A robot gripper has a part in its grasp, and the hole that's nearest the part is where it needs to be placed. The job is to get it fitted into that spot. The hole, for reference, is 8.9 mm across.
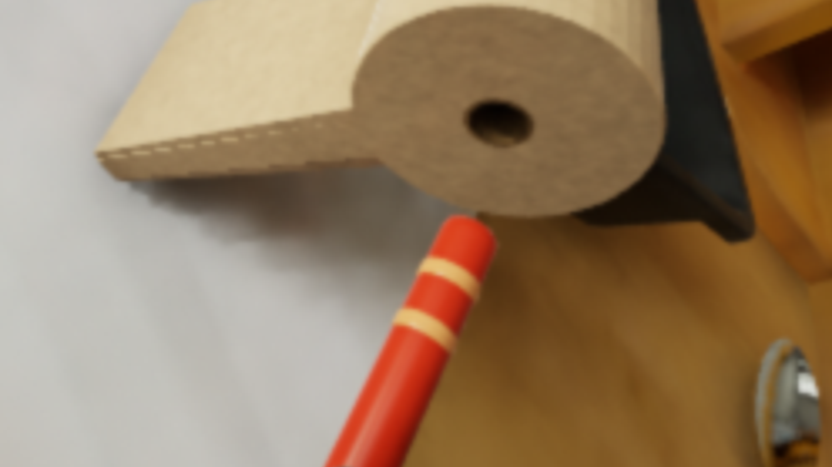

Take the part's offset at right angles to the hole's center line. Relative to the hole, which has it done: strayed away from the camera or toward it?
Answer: toward
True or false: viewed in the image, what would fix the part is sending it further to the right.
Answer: True
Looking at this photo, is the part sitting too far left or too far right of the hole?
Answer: It's sitting too far left.
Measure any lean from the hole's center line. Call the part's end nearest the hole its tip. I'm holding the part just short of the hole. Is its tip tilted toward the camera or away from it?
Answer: Toward the camera.
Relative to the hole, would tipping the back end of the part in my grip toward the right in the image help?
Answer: Yes
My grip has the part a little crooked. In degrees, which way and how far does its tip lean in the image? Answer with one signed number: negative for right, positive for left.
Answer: -14.2°
